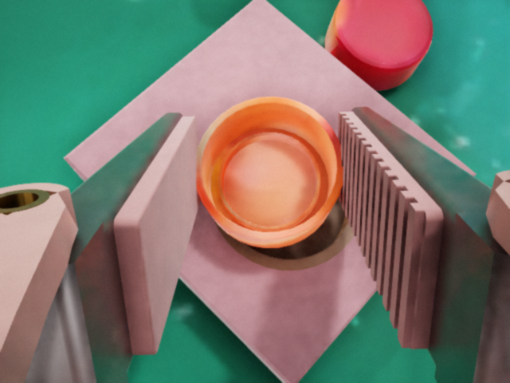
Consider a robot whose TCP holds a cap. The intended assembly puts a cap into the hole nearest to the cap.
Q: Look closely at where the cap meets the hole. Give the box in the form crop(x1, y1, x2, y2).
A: crop(120, 10, 420, 310)
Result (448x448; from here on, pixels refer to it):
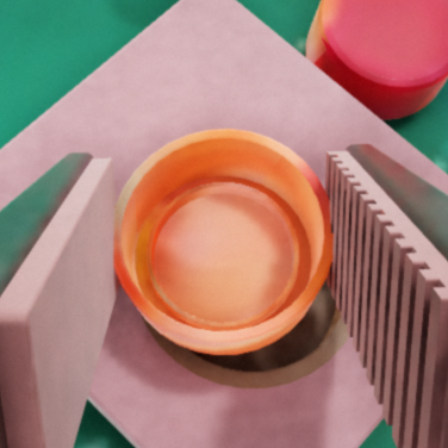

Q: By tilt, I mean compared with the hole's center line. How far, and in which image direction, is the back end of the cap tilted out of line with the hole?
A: 3° to the left

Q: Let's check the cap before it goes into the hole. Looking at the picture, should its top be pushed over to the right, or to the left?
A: Right

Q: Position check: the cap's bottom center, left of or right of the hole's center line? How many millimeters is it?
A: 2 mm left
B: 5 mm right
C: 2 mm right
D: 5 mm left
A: D

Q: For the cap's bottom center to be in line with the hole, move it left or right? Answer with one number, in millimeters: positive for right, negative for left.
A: 5

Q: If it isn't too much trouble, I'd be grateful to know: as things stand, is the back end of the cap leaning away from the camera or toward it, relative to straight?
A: Toward

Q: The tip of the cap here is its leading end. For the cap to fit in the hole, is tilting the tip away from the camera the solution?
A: No

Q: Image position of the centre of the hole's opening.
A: (249, 271)

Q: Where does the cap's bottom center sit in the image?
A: (222, 259)

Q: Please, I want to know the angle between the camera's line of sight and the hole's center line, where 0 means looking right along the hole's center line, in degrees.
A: 19 degrees

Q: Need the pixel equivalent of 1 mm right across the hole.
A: 5.9

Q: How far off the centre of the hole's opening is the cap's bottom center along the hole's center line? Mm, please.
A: 3 mm

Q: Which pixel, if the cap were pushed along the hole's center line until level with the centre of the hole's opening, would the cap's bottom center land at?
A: (221, 265)

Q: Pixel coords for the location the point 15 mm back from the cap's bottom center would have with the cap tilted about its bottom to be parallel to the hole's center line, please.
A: (231, 226)
